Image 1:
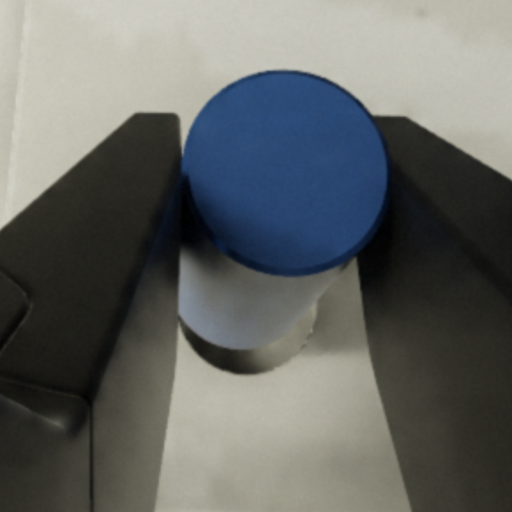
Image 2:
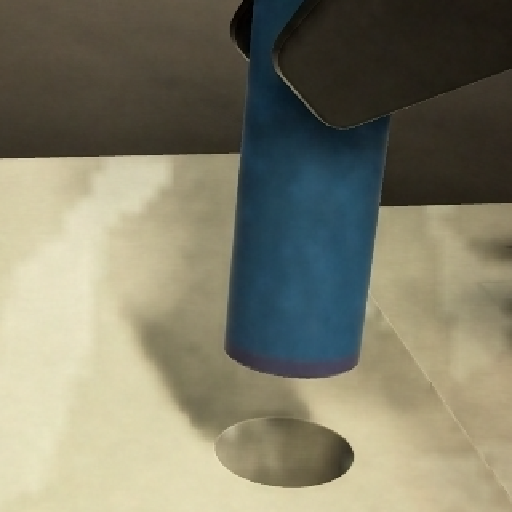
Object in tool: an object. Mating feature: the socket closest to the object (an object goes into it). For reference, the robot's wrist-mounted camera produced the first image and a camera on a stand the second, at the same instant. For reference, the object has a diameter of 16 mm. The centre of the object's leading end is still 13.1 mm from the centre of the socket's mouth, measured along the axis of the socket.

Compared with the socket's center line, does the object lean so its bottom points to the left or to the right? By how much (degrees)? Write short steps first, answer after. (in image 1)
Bottom at (239, 276)
30 mm back along its center line: (264, 220)
If it were straight, that would be at (229, 199)
The difference has a component of 34.9 px to the right
At about 11.12 px/mm, that's 34.9 / 11.12 = 3.1 mm
Its top leans asin(3.1 / 30) = 6° that way, so its bottom points to the left
Answer: left, 6°
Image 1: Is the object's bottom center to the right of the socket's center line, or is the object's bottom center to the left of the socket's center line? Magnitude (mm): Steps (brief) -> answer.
Bottom at (239, 276), socket at (246, 302)
Gap along the axis ≈ 13.1 mm
Pushed straight in, it lands at (243, 301)
Its miss has a component of 3.2 px to the left
Scale that way ≈ 8.25 px/mm
Offset = 3.2 / 8.25 = 0.4 mm
Answer: left, 0.4 mm
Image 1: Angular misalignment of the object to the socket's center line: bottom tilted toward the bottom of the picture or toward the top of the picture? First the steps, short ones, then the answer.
Bottom at (239, 276)
30 mm back along its center line: (264, 220)
If it were straight, that would be at (229, 199)
The difference has a component of 21.3 px toward the bottom of the picture
At about 10.82 px/mm, that's 21.3 / 10.82 = 2.0 mm
Its top leans asin(2.0 / 30) = 4° that way, so its bottom points toward the top of the picture
Answer: up
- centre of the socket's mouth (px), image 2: (283, 449)
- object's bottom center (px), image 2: (290, 355)
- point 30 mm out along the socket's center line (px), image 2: (300, 219)
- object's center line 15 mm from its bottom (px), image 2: (304, 232)
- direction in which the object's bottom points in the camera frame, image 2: [-0.06, 0.94, 0.35]
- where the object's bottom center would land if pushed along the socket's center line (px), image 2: (283, 451)
